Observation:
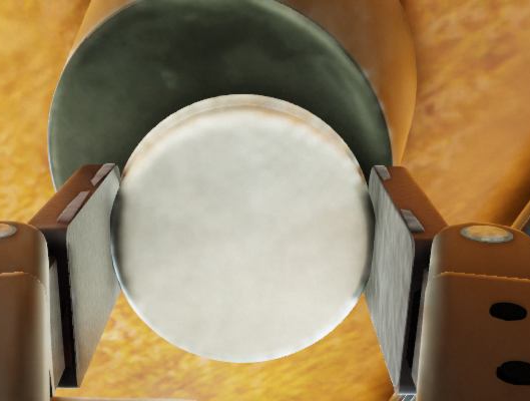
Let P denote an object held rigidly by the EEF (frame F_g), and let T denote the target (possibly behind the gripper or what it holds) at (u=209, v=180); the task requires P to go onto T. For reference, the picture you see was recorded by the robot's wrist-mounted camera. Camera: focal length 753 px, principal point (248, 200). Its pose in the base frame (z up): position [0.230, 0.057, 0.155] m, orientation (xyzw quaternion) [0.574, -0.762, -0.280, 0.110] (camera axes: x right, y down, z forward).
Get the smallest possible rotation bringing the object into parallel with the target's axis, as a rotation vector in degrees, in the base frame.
[-14, -14, 0]
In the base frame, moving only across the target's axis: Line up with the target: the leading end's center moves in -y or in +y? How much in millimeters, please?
+y, 8 mm
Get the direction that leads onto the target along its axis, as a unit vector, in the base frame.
[0.00, 0.00, -1.00]
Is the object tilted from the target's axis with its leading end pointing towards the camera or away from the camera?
Away
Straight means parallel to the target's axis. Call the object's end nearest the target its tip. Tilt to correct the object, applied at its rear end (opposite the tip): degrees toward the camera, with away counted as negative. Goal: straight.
-19°
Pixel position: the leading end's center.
(242, 221)
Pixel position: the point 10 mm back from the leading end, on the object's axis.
(242, 240)
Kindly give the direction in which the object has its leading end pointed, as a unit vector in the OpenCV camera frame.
[-0.01, -0.29, 0.96]
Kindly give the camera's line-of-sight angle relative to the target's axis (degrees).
34°
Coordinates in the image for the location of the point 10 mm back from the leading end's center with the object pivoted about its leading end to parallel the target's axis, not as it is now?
(232, 256)
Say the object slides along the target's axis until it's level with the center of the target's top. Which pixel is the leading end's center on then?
(253, 183)
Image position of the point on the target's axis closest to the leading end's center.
(195, 218)
